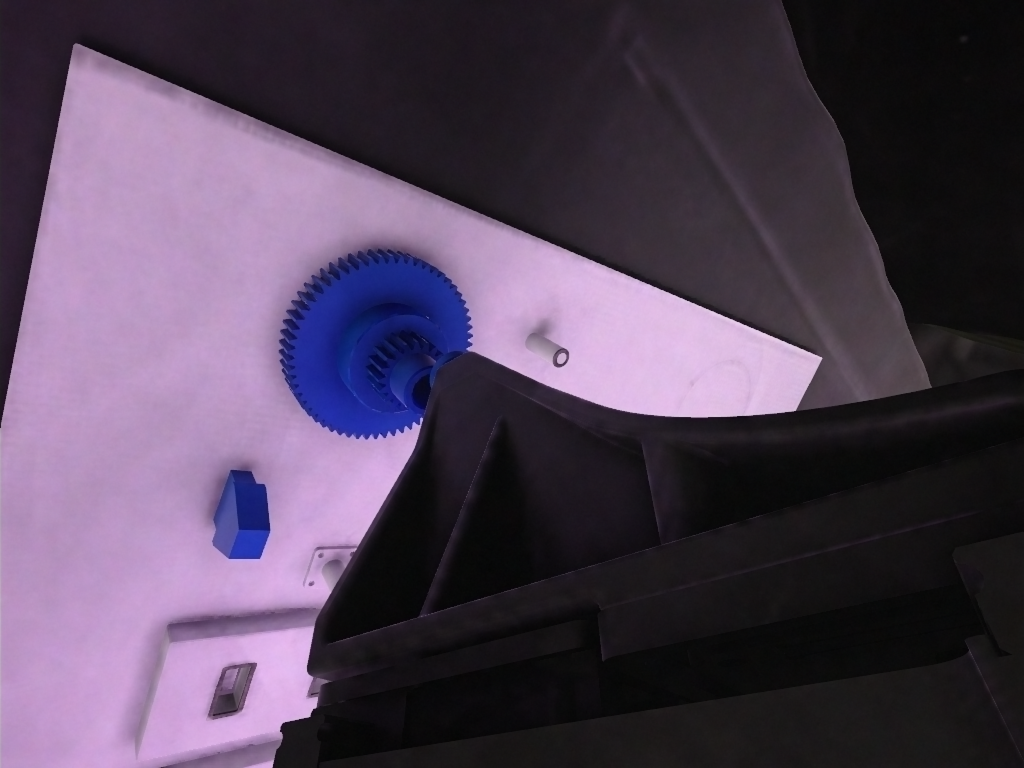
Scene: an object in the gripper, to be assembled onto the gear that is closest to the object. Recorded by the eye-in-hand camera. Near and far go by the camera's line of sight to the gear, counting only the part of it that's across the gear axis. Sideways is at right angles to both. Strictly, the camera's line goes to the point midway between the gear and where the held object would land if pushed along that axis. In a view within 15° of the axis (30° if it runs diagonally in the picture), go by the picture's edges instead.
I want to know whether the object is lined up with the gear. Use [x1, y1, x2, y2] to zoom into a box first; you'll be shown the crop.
[360, 290, 520, 450]
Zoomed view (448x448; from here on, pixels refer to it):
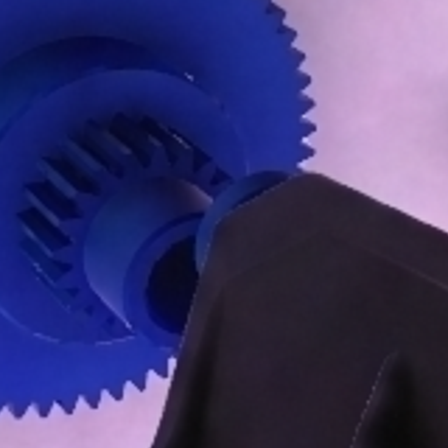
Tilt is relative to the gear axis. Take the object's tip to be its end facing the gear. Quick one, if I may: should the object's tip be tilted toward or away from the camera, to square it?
Toward
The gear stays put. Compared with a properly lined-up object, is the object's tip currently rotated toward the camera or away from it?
The tip is rotated 3.5° away from the camera.
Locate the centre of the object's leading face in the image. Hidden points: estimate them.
(260, 238)
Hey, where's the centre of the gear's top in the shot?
(195, 284)
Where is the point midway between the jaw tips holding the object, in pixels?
(318, 234)
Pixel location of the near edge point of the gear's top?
(145, 243)
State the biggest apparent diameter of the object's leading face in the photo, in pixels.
147
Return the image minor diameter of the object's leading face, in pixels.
122
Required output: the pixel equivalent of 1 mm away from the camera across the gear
8.1
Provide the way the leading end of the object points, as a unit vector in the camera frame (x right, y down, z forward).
[-0.51, -0.35, 0.78]
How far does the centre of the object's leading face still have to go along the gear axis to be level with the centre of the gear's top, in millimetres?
2.5 mm
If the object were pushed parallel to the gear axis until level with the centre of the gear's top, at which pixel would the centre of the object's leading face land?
(249, 229)
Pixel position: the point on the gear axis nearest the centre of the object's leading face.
(206, 294)
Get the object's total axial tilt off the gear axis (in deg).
3.5
